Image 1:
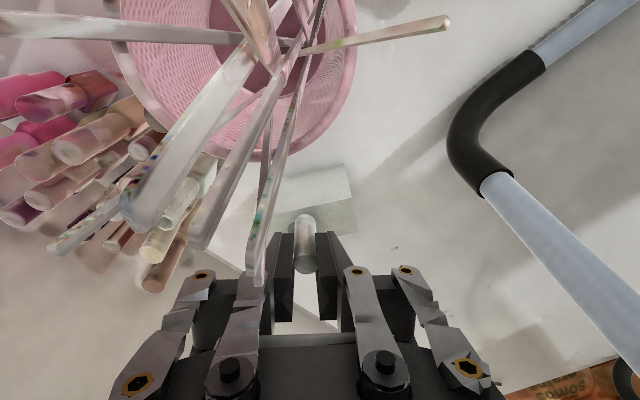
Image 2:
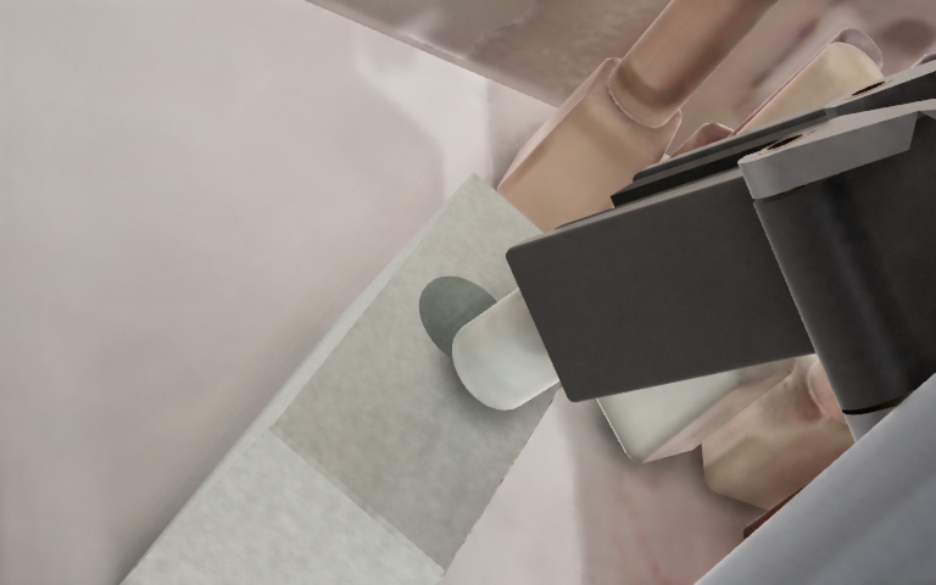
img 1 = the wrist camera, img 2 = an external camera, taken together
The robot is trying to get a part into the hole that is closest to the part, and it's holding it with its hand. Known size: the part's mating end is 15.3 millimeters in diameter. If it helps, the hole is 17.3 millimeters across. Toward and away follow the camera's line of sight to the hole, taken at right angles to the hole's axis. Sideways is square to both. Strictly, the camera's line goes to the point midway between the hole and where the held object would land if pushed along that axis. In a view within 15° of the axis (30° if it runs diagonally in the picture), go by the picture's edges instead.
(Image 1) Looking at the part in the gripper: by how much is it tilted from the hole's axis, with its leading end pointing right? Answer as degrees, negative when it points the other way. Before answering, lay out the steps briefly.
Leading end at [305, 222]
30 mm back along its center line: [305, 247]
If it were straight, that would be at [304, 251]
The difference has a component of 0.1 px right
At about 1.6 px/mm, that's 0.1 / 1.6 = 0.1 mm
Its rear end leans asin(0.1 / 30) = 0° that way
Answer: 0
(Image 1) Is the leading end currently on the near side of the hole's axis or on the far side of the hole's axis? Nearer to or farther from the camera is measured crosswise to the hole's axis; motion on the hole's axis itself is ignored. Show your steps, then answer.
Image 1: leading end at [305, 222], hole at [299, 229]
Image 2: leading end at [485, 369], hole at [466, 322]
Let g be the gap along the axis, d the offset away from image 1's camera, and s the offset to the right in image 1
s ≈ 4.2 mm
In image 1 it looks -5.7 mm out along the axis: 0.64 g + 0.77 d - 0.01 s = -5.7
In image 2 it looks 7.3 mm across the axis (down is positive): -0.98 d - 0.19 s = 7.3
Solving: g = 1.1 mm, d = -8.3 mm
Answer: Near side
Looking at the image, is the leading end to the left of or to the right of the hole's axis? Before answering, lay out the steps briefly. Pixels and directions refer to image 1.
Leading end at [305, 222], hole at [299, 229]
Gap along the axis ≈ 1.0 mm
Pushed straight in, it lands at [305, 221]
Its miss has a component of 5.7 px right
Scale that way ≈ 1.37 px/mm
Offset = 5.7 / 1.37 = 4.2 mm
Answer: Right
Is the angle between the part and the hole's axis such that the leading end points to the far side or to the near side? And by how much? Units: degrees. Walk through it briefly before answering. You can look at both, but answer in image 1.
Leading end at [305, 222]
30 mm back along its center line: [305, 247]
If it were straight, that would be at [304, 251]
The difference has a component of 4.3 px to the near side
At about 1.17 px/mm, that's 4.3 / 1.17 = 3.7 mm
Its rear end leans asin(3.7 / 30) = 7° that way, so its leading end points to the far side
Answer: 7° to the far side
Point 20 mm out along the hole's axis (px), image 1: [298, 248]
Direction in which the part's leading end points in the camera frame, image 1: [-0.04, -0.45, 0.89]
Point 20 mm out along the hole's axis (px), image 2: [536, 253]
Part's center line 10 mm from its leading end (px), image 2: [525, 343]
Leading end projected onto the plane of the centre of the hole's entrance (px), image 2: [481, 373]
